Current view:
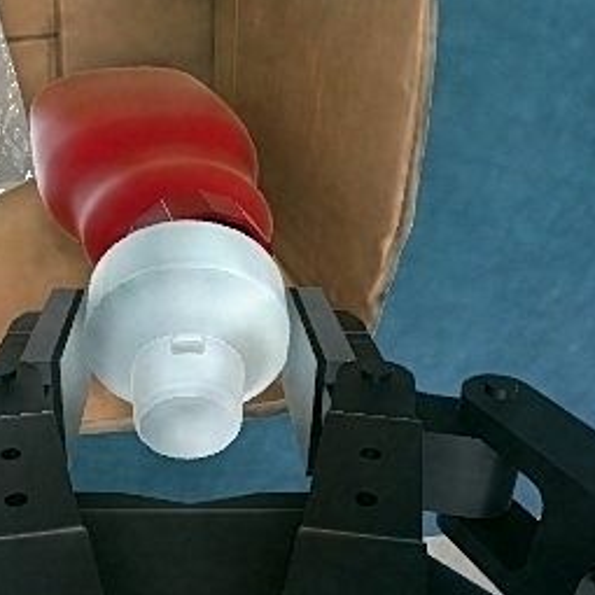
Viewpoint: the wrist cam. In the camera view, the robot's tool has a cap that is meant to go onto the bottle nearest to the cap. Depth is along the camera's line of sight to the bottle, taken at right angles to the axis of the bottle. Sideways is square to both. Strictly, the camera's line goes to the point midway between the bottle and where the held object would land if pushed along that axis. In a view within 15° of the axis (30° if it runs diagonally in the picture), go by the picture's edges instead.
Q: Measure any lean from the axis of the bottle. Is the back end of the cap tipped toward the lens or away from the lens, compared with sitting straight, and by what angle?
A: Away from the lens, 6°
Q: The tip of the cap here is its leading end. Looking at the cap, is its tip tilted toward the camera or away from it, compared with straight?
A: toward
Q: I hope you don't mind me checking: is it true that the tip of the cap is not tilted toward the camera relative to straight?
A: No
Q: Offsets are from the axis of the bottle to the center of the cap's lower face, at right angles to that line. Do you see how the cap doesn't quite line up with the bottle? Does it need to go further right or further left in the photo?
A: It needs to go further right.
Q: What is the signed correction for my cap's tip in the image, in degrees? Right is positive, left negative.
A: -15°
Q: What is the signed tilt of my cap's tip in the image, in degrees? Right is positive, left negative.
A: 15°
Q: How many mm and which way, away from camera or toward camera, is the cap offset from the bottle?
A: 7.1 mm toward the camera.
